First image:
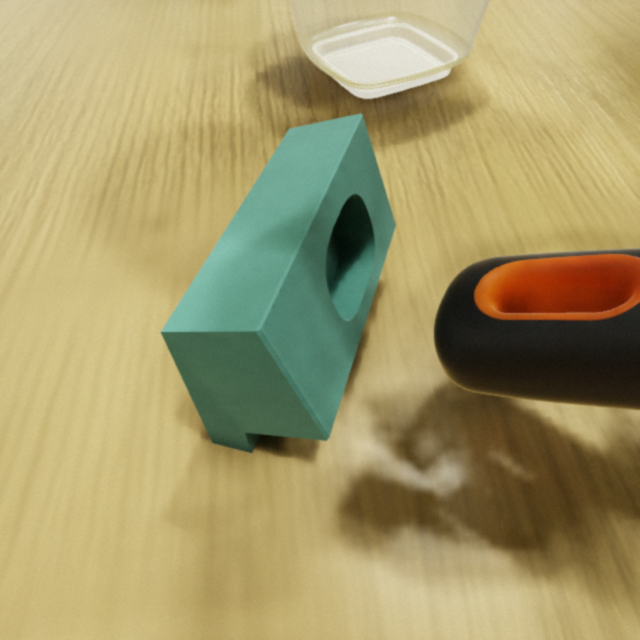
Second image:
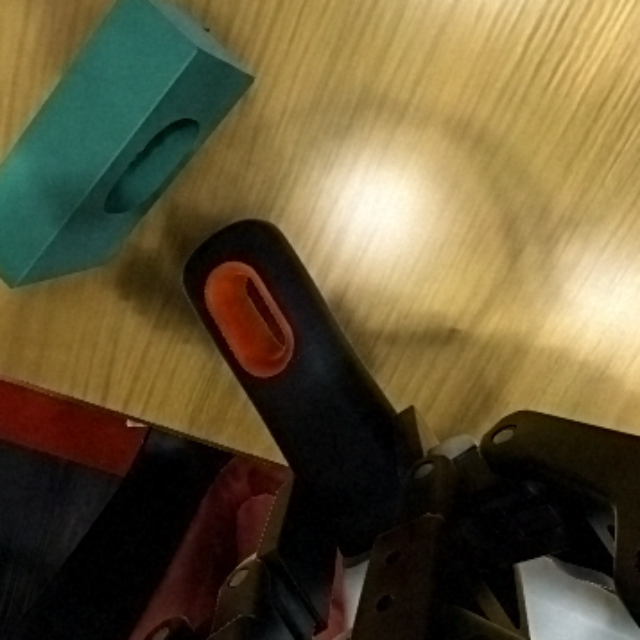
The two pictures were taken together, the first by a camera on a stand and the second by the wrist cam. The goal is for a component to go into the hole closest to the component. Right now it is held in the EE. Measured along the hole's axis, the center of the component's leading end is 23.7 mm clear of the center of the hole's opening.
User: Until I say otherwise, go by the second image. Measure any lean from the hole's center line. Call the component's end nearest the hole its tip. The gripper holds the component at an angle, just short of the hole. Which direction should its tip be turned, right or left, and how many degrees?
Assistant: Left, 11.3 degrees
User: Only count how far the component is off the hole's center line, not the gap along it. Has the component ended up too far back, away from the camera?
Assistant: Yes
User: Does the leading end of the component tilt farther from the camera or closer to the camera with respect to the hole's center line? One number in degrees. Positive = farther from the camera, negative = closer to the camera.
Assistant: -0.2
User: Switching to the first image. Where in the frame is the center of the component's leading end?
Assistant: [446, 317]
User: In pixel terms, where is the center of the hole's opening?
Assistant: [352, 255]
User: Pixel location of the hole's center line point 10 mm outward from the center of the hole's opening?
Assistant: [387, 252]
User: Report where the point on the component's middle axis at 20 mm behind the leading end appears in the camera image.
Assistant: [522, 323]
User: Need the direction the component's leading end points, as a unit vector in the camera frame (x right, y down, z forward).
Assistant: [-0.80, -0.08, 0.59]
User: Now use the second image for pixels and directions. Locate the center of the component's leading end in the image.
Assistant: [216, 235]
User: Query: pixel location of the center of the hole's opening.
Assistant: [152, 167]
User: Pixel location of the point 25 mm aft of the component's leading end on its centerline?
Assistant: [257, 299]
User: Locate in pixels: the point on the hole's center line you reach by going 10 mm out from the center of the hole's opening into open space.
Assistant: [175, 190]
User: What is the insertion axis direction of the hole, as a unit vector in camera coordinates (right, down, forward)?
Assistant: [-0.71, -0.69, 0.12]
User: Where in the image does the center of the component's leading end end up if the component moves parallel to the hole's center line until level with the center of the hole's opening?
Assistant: [166, 186]
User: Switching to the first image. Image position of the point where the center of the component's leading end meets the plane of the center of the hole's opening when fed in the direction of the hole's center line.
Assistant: [364, 319]
